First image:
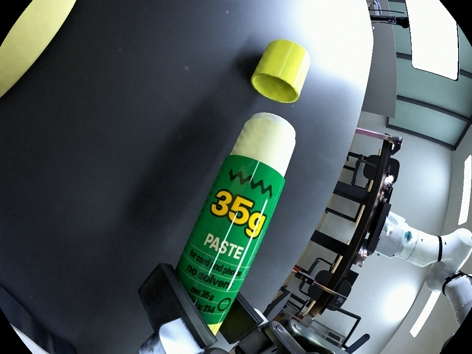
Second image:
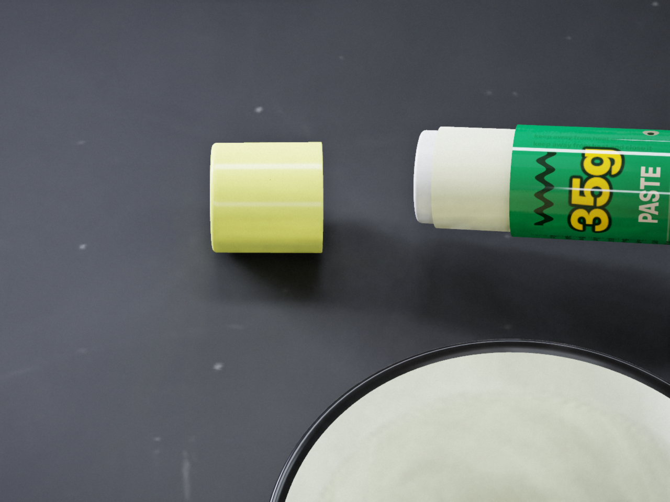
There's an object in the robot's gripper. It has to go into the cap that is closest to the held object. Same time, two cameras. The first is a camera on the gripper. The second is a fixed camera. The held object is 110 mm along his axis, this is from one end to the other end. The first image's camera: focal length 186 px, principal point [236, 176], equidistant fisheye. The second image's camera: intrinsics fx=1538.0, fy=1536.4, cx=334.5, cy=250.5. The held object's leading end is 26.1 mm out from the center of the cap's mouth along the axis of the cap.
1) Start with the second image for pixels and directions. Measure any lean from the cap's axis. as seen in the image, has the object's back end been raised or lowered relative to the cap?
it's been lowered.

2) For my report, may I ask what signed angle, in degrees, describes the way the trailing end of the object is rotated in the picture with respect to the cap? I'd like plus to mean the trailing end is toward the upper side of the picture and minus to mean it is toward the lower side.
-2.7°

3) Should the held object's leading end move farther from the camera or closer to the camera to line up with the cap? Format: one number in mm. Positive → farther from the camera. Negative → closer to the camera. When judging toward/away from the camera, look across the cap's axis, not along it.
9.7

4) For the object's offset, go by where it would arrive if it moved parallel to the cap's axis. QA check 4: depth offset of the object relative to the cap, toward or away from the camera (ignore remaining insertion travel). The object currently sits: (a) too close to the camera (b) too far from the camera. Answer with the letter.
a

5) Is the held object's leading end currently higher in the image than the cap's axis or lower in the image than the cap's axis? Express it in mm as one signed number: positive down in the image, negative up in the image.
-5.6

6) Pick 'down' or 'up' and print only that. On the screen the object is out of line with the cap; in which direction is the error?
up

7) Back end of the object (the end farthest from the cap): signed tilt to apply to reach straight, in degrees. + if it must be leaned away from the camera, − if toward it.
13.6°

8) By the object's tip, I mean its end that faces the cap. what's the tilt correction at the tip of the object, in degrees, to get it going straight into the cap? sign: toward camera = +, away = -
+13.6°
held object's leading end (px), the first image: [272, 127]
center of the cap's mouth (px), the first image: [274, 89]
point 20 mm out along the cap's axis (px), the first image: [262, 117]
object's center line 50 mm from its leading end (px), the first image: [233, 221]
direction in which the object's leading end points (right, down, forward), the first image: [0.40, -0.89, 0.23]
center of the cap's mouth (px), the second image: [321, 197]
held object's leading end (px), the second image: [420, 176]
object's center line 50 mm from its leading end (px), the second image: [610, 185]
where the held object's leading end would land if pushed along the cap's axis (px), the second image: [322, 176]
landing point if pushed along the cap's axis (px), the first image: [288, 87]

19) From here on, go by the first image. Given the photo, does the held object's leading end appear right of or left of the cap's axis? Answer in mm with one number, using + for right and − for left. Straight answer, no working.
7.1
